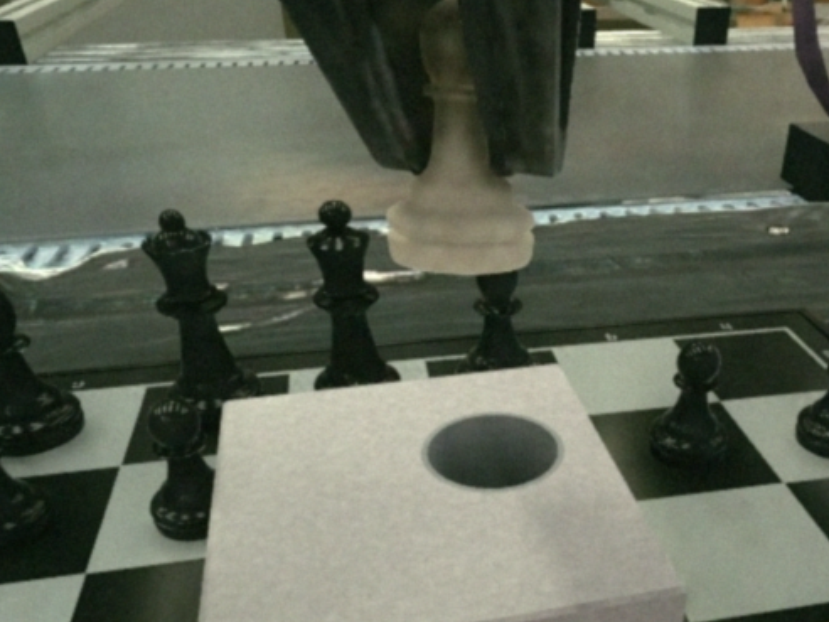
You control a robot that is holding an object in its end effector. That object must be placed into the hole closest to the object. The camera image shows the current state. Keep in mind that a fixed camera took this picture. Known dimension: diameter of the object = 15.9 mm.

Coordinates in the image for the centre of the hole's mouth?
x=492, y=449
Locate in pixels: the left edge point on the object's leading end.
x=389, y=257
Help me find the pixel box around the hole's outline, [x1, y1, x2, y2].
[427, 414, 558, 488]
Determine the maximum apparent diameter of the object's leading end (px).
142 px
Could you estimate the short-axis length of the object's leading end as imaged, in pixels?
30 px
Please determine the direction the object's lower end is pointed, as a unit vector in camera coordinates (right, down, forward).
[-0.04, 0.90, 0.44]
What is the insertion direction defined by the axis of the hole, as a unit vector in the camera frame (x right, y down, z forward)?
[-0.01, 0.81, 0.58]
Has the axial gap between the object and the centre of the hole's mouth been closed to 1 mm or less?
No
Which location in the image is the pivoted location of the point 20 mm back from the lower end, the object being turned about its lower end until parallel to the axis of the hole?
x=451, y=57
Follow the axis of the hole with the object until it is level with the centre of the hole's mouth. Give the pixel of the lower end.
x=472, y=490
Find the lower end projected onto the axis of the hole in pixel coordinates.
x=486, y=228
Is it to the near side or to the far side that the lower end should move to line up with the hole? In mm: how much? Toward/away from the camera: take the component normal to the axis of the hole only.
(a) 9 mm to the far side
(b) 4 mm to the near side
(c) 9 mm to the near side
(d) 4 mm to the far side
a
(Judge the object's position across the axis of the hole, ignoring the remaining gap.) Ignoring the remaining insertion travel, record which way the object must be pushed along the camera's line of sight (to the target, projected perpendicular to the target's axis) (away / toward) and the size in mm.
Away, 9 mm
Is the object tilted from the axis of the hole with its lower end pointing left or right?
Left
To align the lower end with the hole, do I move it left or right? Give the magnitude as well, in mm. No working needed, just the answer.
Right, 3 mm
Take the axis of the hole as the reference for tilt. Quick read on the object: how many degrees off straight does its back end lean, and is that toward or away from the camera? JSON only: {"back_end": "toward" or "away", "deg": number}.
{"back_end": "away", "deg": 10}
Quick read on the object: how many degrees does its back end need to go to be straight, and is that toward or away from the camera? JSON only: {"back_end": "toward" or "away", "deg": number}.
{"back_end": "toward", "deg": 10}
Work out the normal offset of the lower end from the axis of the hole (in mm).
10 mm
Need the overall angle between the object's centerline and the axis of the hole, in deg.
10°
